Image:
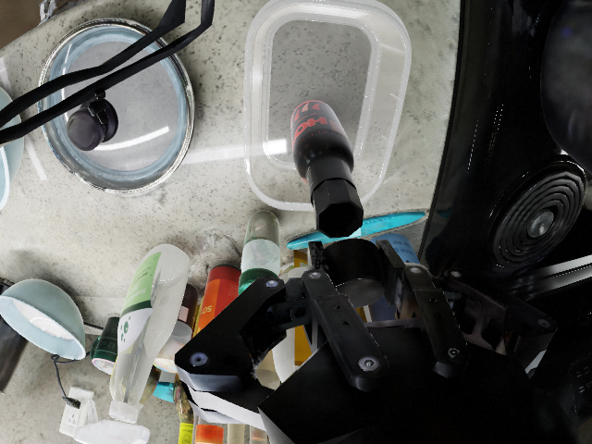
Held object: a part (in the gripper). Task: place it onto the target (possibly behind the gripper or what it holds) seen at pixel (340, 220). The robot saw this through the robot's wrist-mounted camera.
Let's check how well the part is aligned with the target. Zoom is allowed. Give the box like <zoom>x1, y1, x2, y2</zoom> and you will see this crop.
<zoom>260, 150, 430, 320</zoom>
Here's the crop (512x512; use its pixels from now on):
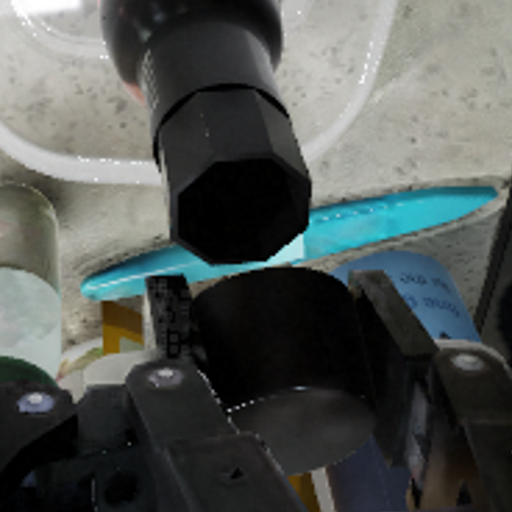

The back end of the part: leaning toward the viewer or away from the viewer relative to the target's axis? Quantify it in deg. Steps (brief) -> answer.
If it were straight, the part would be seen about 48° from end-on
It's seen about 55° from end-on
Its back end leans 55 - 48 = 7° away from the viewer, so its leading end points toward the viewer
Answer: away, 7°

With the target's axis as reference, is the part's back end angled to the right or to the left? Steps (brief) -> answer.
Leading end at (265, 321)
20 mm back along its center line: (280, 412)
If it were straight, that would be at (284, 404)
The difference has a component of 5.7 px to the left
At about 5.7 px/mm, that's 5.7 / 5.7 = 1.0 mm
Its back end leans asin(1.0 / 20) = 3° that way, so its leading end points to the right
Answer: left

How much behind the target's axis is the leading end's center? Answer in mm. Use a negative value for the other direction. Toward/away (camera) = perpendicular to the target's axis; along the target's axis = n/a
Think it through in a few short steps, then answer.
Leading end at (265, 321), target at (241, 211)
Gap along the axis ≈ 14.7 mm
Pushed straight on, it lands at (253, 269)
Its miss has a component of 58.9 px away from the viewer
Scale that way ≈ 3.79 px/mm
Offset = 58.9 / 3.79 = 15.5 mm
Answer: 15.5
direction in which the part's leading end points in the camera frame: [-0.03, -0.73, 0.68]
